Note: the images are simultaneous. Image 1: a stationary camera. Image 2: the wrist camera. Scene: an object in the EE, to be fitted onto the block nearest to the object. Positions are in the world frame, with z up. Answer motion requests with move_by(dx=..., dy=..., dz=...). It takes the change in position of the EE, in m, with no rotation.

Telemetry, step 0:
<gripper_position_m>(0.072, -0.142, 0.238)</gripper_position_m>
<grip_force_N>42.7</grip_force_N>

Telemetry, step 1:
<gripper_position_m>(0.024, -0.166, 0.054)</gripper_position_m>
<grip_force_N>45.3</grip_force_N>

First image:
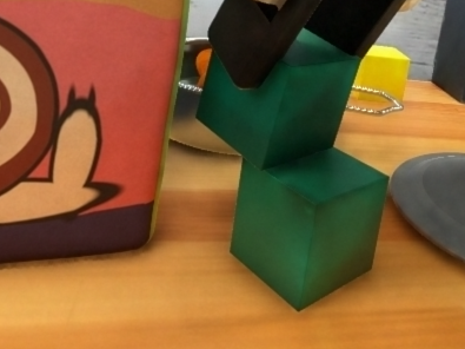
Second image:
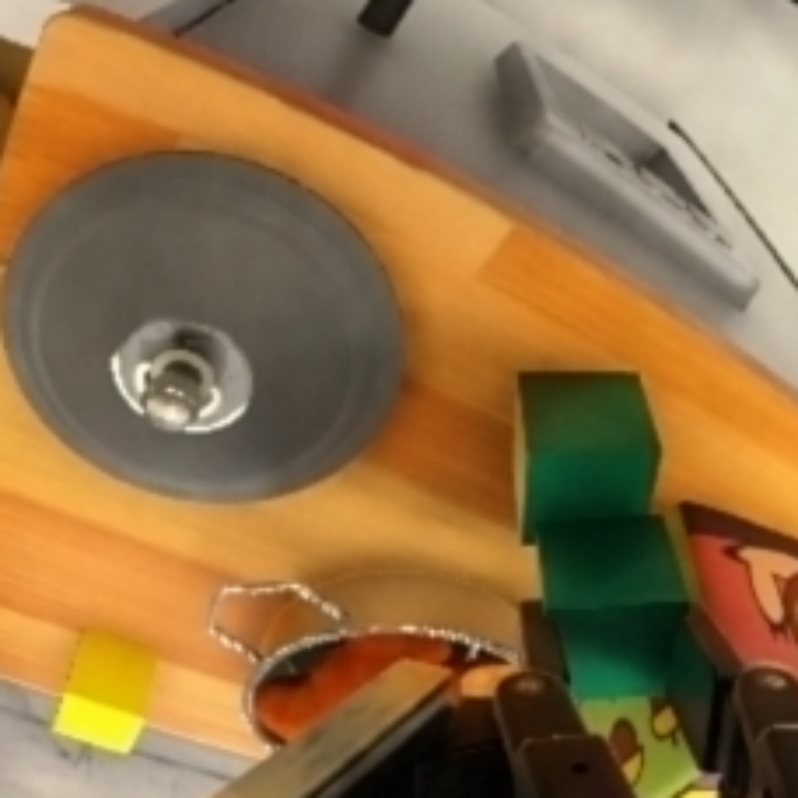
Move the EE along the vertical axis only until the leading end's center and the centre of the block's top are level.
move_by(dx=0.000, dy=0.000, dz=-0.003)
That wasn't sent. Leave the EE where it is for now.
move_by(dx=0.000, dy=0.000, dz=0.000)
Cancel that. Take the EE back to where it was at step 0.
move_by(dx=0.048, dy=0.024, dz=0.184)
